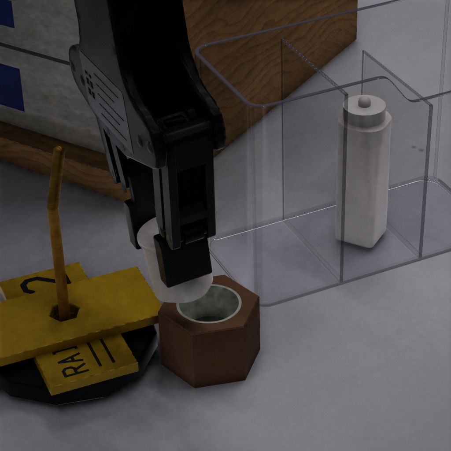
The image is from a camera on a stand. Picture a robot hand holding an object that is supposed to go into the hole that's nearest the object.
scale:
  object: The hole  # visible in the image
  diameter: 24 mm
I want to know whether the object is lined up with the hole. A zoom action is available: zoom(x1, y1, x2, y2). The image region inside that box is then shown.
zoom(80, 260, 250, 430)
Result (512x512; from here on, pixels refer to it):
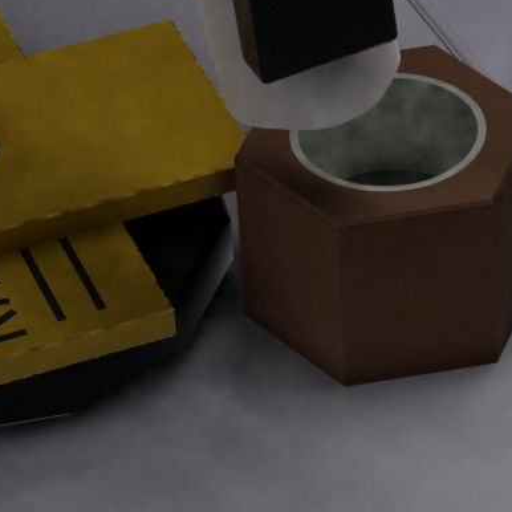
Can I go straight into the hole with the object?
No. Tilt the object's top 9 degrees to the right, pivoting on its bottom. Shift the object 10 mm to the right and 11 mm away from the viewer. Then push it straight in.
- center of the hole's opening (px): (387, 130)
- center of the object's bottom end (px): (312, 78)
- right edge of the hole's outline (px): (478, 126)
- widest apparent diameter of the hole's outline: 180 px
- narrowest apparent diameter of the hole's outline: 108 px
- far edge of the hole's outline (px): (384, 77)
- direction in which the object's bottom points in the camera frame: [0.18, 0.83, 0.53]
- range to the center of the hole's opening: 56.1 cm
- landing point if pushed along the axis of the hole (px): (317, 185)
